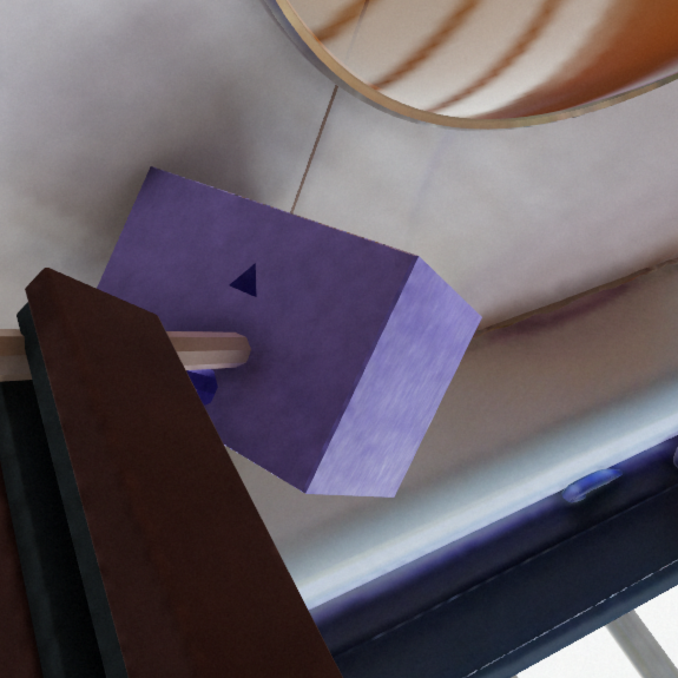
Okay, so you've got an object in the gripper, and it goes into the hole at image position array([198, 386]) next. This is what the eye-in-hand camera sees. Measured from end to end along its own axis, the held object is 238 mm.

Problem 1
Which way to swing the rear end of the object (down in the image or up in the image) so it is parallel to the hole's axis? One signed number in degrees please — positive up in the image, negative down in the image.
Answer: 10
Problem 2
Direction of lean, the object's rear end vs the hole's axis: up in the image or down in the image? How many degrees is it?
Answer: down, 10°
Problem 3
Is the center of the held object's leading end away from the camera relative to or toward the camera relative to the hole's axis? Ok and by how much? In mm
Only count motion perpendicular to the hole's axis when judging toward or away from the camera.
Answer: toward, 7.9 mm
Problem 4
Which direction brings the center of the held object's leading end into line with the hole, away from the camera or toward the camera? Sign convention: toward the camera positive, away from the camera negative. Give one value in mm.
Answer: -7.9
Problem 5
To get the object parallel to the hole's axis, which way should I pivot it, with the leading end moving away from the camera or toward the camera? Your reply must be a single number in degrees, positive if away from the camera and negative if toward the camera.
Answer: -5
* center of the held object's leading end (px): (235, 349)
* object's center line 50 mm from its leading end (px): (67, 353)
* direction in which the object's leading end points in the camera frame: [0.53, 0.00, 0.85]
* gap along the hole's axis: 3.5 mm
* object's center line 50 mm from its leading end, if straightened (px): (59, 286)
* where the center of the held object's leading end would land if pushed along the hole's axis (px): (244, 352)
